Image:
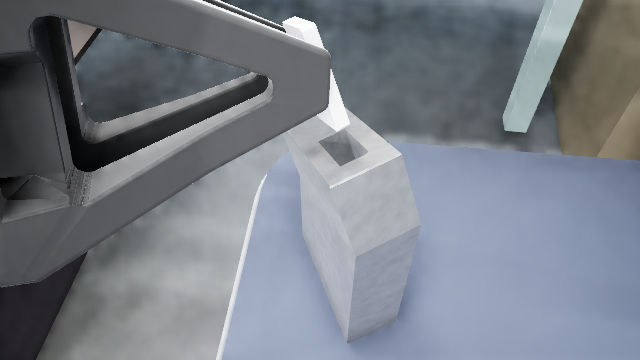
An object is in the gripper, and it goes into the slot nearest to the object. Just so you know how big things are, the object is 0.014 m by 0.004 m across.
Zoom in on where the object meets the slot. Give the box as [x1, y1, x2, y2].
[240, 0, 500, 260]
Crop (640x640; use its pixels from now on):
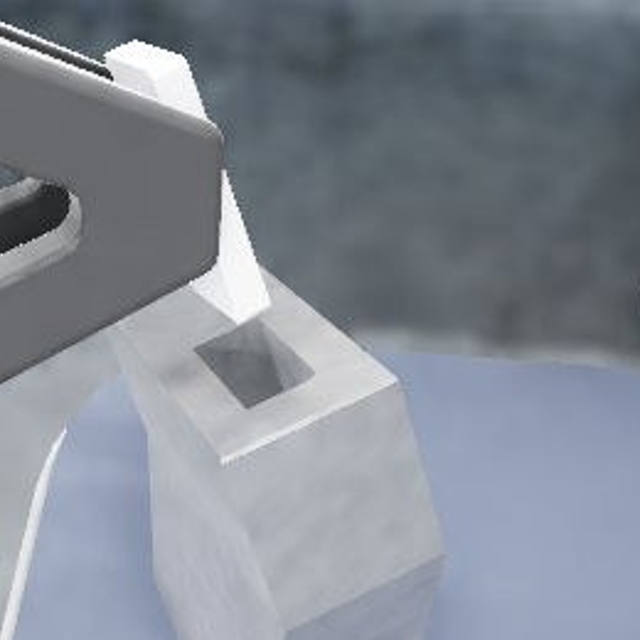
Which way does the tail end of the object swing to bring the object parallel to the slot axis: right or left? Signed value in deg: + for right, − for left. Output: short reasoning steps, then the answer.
Leading end at (231, 298)
20 mm back along its center line: (170, 129)
If it were straight, that would be at (172, 127)
The difference has a component of 3.2 px left
At about 9.92 px/mm, that's 3.2 / 9.92 = 0.3 mm
Its tail end leans asin(0.3 / 20) = 1° that way, so its leading end points right
=> 1
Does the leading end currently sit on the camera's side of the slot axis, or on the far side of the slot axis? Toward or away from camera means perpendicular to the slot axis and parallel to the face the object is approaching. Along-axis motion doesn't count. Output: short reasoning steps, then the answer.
Leading end at (231, 298), slot at (252, 361)
Gap along the axis ≈ 9.1 mm
Pushed straight in, it lands at (255, 368)
Its miss has a component of 7.5 px towards the camera
Scale that way ≈ 4.11 px/mm
Offset = 7.5 / 4.11 = 1.8 mm
=> camera's side
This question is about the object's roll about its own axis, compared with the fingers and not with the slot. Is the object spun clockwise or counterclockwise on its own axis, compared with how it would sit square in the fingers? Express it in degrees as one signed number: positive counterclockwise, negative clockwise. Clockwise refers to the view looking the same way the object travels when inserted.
5
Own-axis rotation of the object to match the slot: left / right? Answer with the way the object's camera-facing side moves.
left
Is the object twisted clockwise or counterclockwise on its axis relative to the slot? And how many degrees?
4° counterclockwise
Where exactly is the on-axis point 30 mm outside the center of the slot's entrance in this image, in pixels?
(167, 114)
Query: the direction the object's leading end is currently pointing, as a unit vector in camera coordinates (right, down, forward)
[0.33, 0.80, 0.51]
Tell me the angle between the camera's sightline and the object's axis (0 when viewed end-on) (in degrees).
65
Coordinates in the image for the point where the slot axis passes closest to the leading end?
(228, 292)
